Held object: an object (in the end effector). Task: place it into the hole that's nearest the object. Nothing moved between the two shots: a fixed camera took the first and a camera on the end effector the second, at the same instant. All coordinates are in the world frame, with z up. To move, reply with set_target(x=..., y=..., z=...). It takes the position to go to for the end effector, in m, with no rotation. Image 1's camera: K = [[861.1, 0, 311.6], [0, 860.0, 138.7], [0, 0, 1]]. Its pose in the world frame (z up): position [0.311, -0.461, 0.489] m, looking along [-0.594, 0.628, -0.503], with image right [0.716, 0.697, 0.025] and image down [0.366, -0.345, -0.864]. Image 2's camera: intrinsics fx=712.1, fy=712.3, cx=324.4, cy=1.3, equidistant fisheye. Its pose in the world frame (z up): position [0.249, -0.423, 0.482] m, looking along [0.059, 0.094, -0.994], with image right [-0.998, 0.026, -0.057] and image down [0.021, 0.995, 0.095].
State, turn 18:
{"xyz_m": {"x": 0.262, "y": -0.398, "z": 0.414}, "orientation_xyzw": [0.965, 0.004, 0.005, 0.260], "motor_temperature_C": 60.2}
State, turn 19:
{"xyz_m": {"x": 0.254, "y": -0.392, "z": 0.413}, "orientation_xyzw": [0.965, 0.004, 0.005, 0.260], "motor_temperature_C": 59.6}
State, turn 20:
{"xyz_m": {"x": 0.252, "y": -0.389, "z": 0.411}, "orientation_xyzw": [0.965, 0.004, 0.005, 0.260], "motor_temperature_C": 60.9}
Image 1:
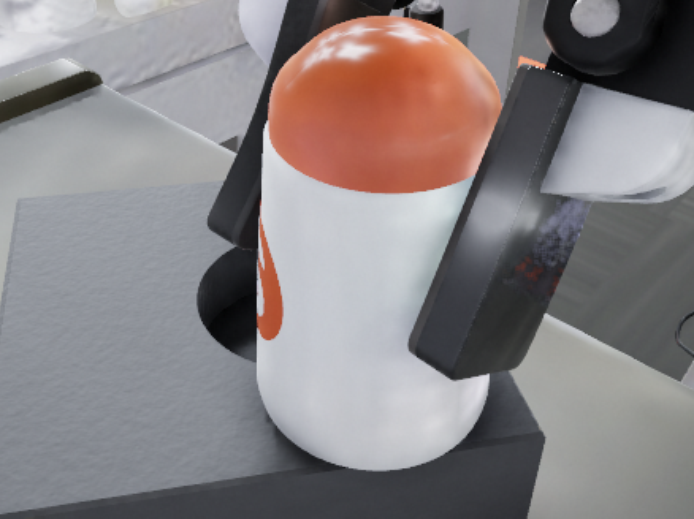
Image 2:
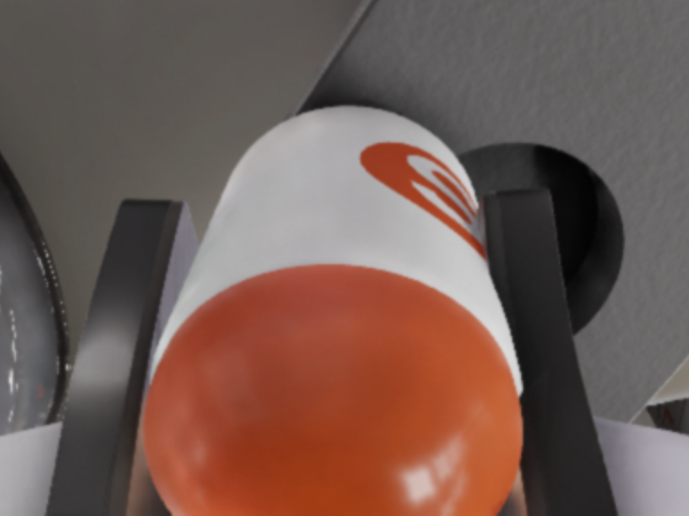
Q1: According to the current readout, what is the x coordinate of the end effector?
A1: 0.252
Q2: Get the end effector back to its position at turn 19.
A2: set_target(x=0.254, y=-0.392, z=0.413)
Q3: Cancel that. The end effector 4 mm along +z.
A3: set_target(x=0.252, y=-0.389, z=0.415)
